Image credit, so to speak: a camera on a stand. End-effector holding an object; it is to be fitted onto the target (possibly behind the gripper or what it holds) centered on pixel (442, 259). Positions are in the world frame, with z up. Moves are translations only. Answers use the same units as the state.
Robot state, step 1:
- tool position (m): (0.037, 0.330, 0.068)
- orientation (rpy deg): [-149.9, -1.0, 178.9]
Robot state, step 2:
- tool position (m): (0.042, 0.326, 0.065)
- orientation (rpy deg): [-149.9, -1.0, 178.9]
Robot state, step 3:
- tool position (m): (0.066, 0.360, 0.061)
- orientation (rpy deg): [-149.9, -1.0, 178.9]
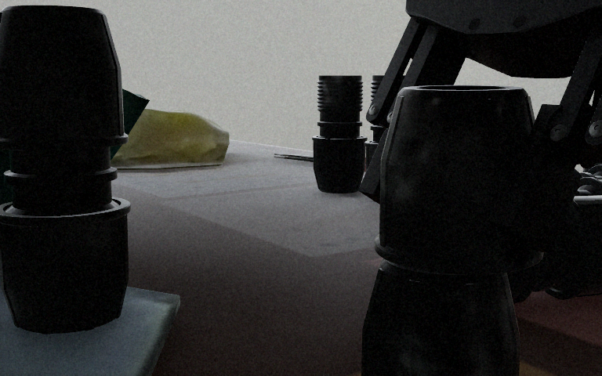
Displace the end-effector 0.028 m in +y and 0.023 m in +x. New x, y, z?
(0.089, 0.388, 0.061)

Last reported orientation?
[-149.9, -1.0, 178.9]

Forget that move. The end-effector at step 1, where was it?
(0.037, 0.330, 0.068)
